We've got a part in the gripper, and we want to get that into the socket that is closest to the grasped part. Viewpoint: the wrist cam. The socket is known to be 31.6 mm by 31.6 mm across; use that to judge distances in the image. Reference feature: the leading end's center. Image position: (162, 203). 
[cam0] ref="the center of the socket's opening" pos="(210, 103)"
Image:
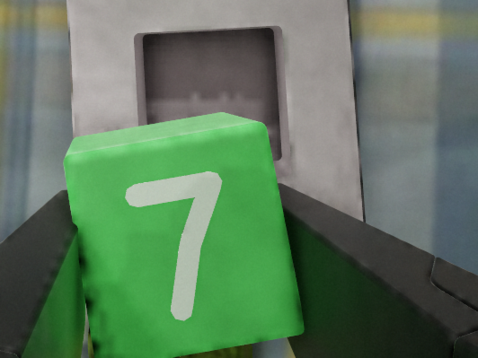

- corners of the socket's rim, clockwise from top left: (133, 33), (281, 25), (292, 176), (141, 178)
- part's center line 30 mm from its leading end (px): (183, 245)
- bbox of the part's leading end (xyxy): [71, 110, 256, 299]
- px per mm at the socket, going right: 4.7
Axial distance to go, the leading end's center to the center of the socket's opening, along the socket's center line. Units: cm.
Unclear when looking along the axis: probably 1.2 to 2.7 cm. A look from the side would help.
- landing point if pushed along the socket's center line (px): (168, 183)
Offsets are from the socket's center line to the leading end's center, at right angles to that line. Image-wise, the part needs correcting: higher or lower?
Higher
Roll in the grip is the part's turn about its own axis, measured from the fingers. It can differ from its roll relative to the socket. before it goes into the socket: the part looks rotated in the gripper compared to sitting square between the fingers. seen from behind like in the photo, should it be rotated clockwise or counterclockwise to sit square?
clockwise
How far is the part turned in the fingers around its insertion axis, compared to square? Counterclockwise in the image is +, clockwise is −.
8°
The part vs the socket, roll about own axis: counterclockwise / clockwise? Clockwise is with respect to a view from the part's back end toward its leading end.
counterclockwise
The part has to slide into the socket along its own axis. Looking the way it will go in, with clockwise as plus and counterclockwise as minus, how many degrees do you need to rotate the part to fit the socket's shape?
+7°
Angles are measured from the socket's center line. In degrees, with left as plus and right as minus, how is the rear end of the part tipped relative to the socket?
-10°
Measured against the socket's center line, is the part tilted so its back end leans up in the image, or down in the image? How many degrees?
up, 3°
